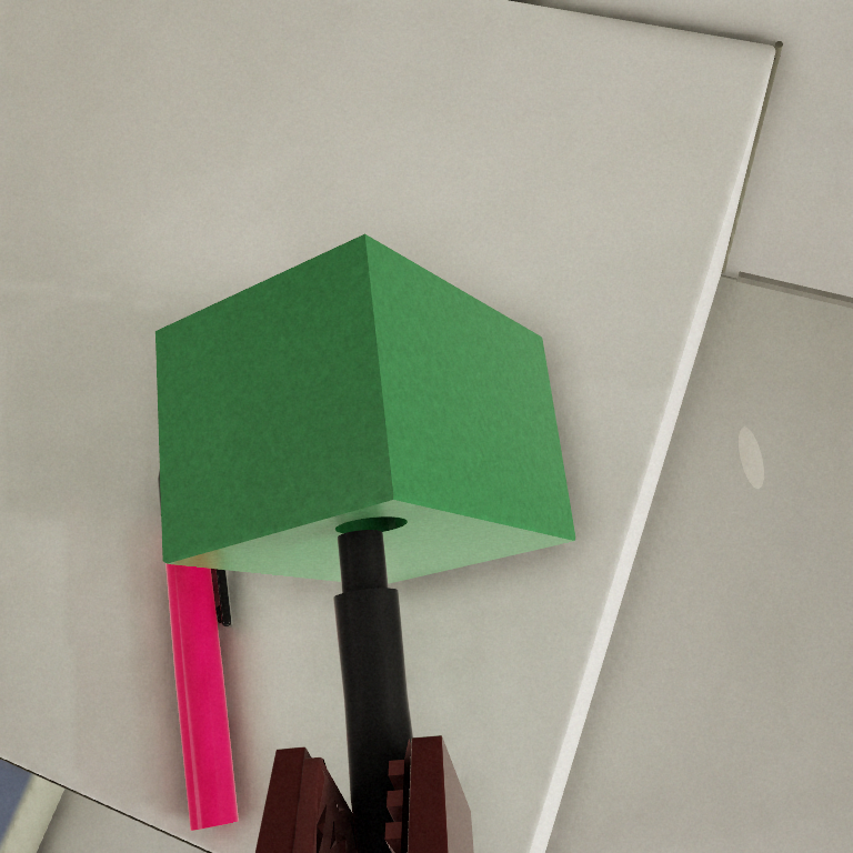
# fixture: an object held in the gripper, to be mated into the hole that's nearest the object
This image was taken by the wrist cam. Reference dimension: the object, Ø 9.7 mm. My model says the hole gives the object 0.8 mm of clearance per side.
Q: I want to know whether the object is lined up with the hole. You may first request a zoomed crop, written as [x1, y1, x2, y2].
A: [180, 430, 560, 810]
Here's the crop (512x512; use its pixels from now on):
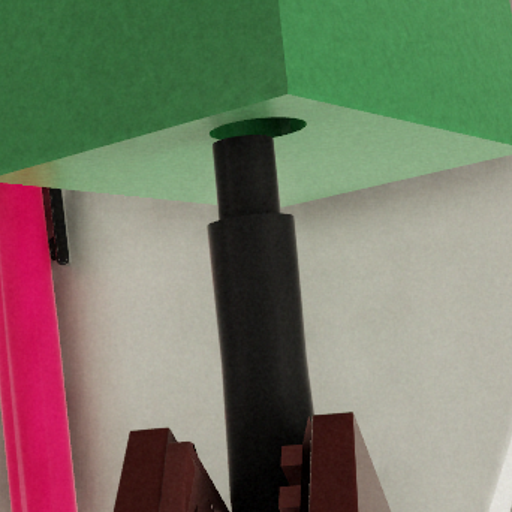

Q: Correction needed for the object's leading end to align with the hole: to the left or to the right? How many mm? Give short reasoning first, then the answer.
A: Leading end at (242, 142), hole at (258, 129)
Gap along the axis ≈ 2.1 mm
Pushed straight in, it lands at (241, 124)
Its miss has a component of 16.3 px to the left
Scale that way ≈ 8.76 px/mm
Offset = 16.3 / 8.76 = 1.9 mm
Final answer: right, 1.9 mm

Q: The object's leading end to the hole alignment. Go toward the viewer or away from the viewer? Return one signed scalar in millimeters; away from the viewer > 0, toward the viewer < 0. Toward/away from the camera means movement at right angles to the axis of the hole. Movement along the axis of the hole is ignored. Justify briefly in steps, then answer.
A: Leading end at (242, 142), hole at (258, 129)
Gap along the axis ≈ 2.1 mm
Pushed straight in, it lands at (241, 124)
Its miss has a component of 6.7 px toward the viewer
Scale that way ≈ 1.92 px/mm
Offset = 6.7 / 1.92 = 3.5 mm
Final answer: 3.5

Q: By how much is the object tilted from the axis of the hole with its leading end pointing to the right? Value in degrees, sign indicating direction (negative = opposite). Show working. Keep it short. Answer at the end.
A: Leading end at (242, 142)
30 mm back along its center line: (270, 420)
If it were straight, that would be at (269, 420)
The difference has a component of 0.2 px to the right
At about 9.51 px/mm, that's 0.2 / 9.51 = 0.0 mm
Its tail end leans asin(0.0 / 30) = 0° that way
Final answer: 0

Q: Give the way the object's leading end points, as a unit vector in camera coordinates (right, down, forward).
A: [-0.12, -0.94, 0.32]

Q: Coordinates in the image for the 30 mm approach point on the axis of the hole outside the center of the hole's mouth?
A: (285, 398)

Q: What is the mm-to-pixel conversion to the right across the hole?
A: 8.7

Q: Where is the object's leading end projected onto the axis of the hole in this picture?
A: (259, 146)

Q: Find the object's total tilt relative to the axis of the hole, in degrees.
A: 1 degree
